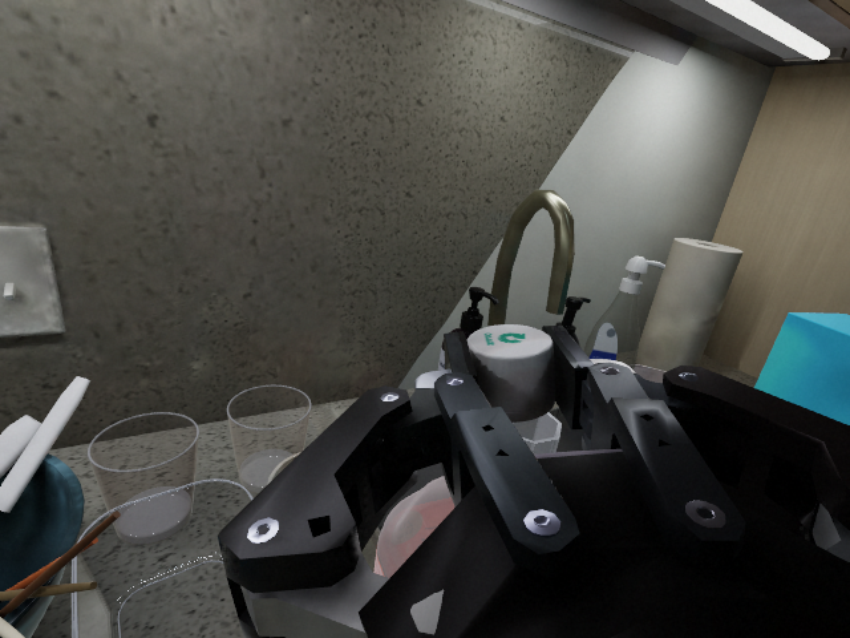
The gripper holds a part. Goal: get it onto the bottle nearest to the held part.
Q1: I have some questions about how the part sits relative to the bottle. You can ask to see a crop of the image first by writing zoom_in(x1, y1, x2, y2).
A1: zoom_in(430, 320, 620, 510)
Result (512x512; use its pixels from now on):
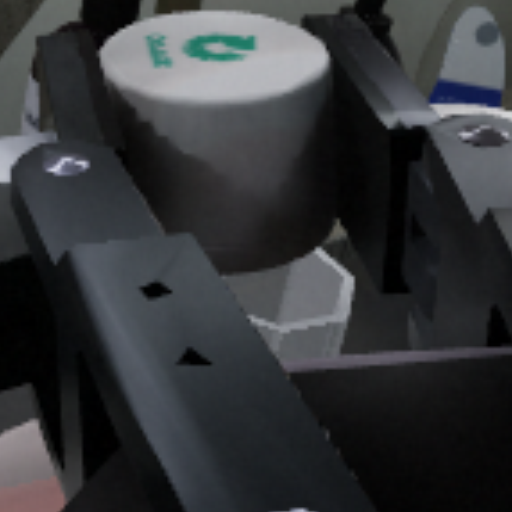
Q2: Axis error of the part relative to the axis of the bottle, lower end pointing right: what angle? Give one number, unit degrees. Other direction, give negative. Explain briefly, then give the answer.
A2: Lower end at (212, 207)
20 mm back along its center line: (213, 74)
If it were straight, that would be at (242, 75)
The difference has a component of 28.6 px left
At about 7.84 px/mm, that's 28.6 / 7.84 = 3.6 mm
Its top leans asin(3.6 / 20) = 10° that way, so its lower end points right
Final answer: 10
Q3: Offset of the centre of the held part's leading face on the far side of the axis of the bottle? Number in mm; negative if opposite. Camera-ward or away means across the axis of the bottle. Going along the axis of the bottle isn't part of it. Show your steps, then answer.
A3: Lower end at (212, 207), bottle at (257, 269)
Gap along the axis ≈ 6.7 mm
Pushed straight on, it lands at (202, 249)
Its miss has a component of 4.3 px farther from the camera
Scale that way ≈ 3.8 px/mm
Offset = 4.3 / 3.8 = 1.1 mm
Final answer: 1.1
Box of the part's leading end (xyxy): [91, 150, 336, 276]
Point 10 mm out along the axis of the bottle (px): (273, 206)
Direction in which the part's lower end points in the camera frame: [0.06, 0.93, 0.36]
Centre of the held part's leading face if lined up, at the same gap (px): (268, 227)
